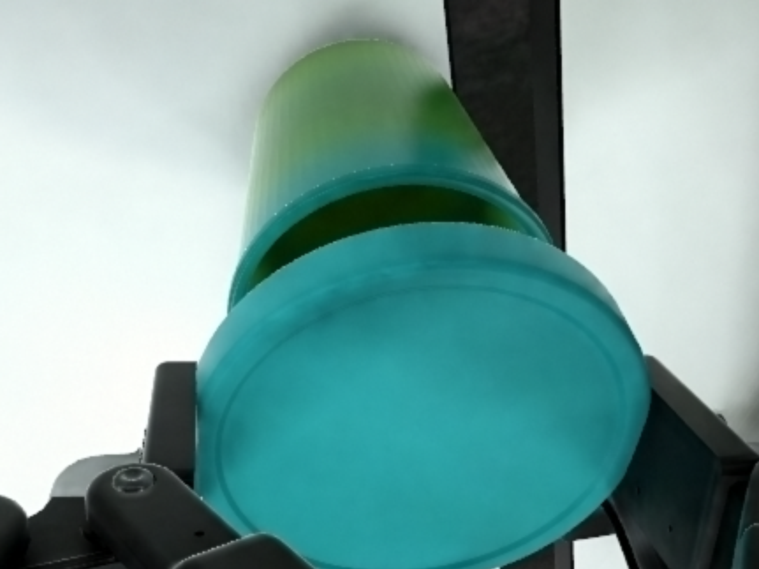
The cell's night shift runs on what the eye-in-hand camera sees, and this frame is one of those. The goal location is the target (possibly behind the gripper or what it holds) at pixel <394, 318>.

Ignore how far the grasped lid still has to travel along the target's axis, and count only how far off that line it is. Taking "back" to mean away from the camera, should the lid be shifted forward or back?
back
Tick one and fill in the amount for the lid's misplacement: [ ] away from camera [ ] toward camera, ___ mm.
Toward camera, 11 mm
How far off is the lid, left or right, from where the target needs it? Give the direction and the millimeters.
1 mm left
